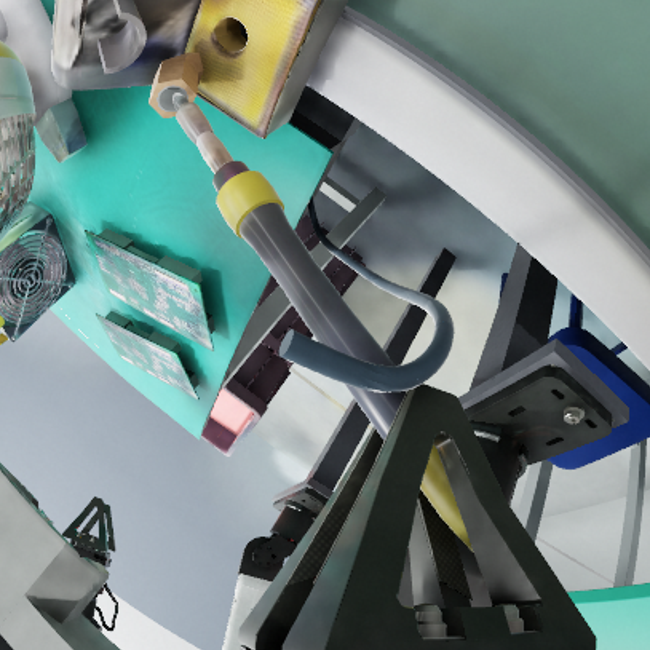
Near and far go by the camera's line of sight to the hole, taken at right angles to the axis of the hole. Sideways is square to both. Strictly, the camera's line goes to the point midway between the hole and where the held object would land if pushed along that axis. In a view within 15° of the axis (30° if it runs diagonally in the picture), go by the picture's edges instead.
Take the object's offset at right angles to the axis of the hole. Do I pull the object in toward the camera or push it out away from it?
Push it out away from the camera, 3.2 mm.

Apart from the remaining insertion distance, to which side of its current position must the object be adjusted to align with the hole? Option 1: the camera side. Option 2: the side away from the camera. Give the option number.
2

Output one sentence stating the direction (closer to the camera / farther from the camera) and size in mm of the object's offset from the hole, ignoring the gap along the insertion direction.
The object is 3.2 mm closer to the camera.

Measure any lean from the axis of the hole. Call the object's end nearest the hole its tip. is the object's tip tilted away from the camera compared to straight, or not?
no

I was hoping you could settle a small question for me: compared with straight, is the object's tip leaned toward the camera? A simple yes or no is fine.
Yes

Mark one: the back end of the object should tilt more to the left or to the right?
left
